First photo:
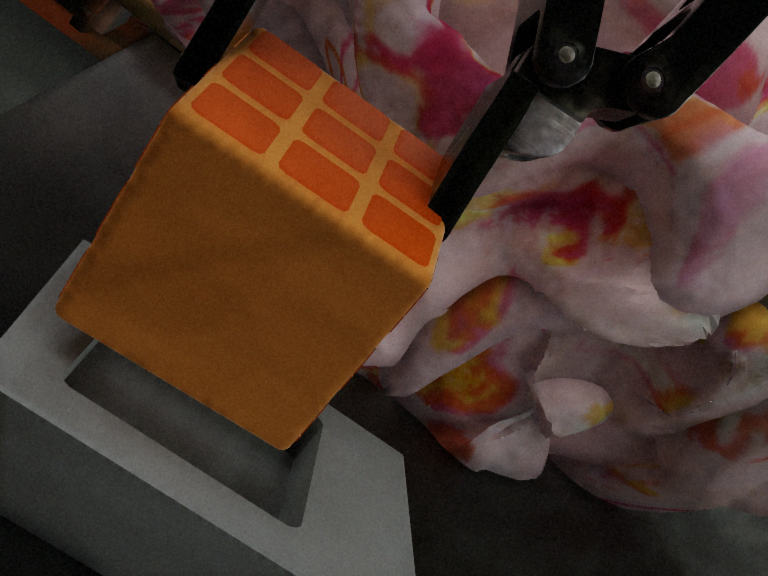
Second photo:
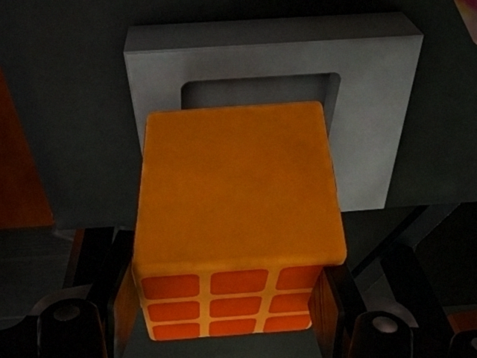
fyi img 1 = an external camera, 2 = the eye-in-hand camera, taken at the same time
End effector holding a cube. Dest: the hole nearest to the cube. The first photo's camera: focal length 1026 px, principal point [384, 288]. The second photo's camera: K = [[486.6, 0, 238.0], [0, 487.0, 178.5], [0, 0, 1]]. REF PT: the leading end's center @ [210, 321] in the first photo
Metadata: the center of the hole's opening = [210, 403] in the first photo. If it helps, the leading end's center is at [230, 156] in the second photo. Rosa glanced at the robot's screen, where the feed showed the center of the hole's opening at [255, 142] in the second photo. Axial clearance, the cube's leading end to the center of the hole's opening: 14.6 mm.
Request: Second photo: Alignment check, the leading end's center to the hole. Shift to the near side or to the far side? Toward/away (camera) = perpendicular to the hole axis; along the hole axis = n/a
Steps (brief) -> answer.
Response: The second photo: leading end at [230, 156], hole at [255, 142]
The first photo: leading end at [210, 321], hole at [210, 403]
Let g be the gap along the axis, d the offset away from the second photo's camera, and s the offset to the right in the second photo
s ≈ -10.1 mm
In the second photo it looks 3.2 mm out along the axis: 0.58 g + 0.81 d + 0.04 s = 3.2
In the first photo it looks 14.4 mm out along the axis: 0.9 g - 0.41 d + 0.13 s = 14.4
Solving: g = 14.7 mm, d = -6.1 mm
So: Far side

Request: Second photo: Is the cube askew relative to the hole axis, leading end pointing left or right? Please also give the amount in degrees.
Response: Right, 3°

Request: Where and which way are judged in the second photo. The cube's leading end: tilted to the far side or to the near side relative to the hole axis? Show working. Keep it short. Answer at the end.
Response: If it were straight, the cube would be seen about 37° from end-on
It's seen about 51° from end-on
Its tail end leans 51 - 37 = 14° to the far side, so its leading end points to the near side
So: Near side
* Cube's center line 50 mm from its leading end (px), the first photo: [333, 164]
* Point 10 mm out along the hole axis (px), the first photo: [235, 371]
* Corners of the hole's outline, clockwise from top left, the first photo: [121, 285], [321, 419], [314, 542], [61, 381]
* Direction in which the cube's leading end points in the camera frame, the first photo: [-0.58, 0.65, 0.48]
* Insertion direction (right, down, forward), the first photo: [-0.61, 0.75, 0.25]
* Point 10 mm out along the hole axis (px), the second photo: [258, 157]
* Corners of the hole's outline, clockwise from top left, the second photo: [169, 82], [340, 71], [325, 190], [183, 201]
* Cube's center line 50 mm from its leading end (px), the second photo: [240, 284]
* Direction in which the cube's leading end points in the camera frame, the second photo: [-0.07, -0.81, 0.59]
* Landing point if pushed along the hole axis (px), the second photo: [227, 134]
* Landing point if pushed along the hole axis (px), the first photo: [174, 368]
